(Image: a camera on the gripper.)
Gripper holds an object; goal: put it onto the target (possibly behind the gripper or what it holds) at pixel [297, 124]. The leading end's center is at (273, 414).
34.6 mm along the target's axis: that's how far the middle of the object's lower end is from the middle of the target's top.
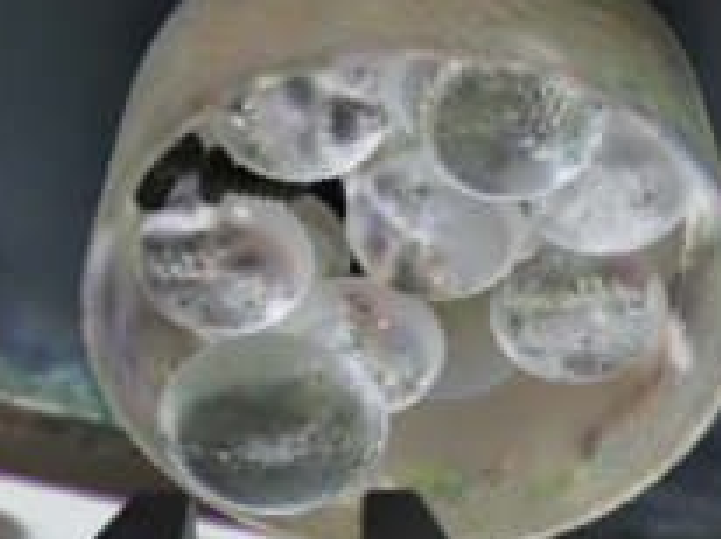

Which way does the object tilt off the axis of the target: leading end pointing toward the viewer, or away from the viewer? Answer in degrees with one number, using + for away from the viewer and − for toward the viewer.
-2
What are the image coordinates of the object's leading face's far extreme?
(268, 494)
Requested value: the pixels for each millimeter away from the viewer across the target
10.0
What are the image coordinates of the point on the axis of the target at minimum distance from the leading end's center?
(280, 415)
